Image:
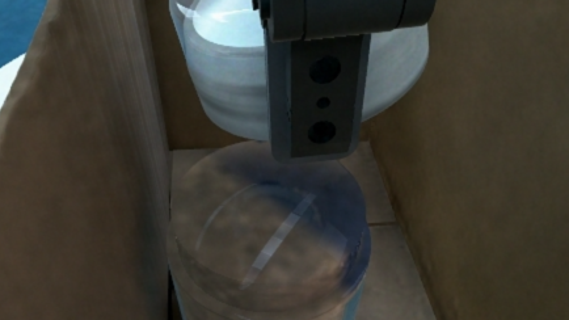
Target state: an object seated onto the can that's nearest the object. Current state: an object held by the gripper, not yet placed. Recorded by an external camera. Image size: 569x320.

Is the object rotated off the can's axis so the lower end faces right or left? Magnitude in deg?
Right, 15 degrees
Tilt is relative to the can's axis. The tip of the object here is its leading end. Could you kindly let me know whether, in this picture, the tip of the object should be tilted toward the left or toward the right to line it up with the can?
The tip should be tilted toward the left.
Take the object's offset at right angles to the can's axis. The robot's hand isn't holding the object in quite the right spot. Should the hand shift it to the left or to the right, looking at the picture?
It should shift it to the left.
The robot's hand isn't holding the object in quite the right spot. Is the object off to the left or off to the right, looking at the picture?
It's off to the right.
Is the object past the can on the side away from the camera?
Yes
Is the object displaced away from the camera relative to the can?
Yes
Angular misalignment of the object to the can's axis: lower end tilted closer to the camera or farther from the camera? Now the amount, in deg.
Farther, 1 degree
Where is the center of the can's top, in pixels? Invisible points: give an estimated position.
(267, 201)
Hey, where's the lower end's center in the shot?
(307, 64)
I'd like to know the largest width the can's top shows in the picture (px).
195 px
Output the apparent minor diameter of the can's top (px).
143 px
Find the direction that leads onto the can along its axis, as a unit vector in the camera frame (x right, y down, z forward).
[0.04, 0.70, 0.71]
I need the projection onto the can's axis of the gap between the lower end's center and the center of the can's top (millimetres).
31.5 mm
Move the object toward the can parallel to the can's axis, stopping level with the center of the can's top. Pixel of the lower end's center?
(302, 141)
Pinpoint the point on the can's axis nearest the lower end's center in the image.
(266, 123)
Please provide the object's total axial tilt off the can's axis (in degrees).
15 degrees
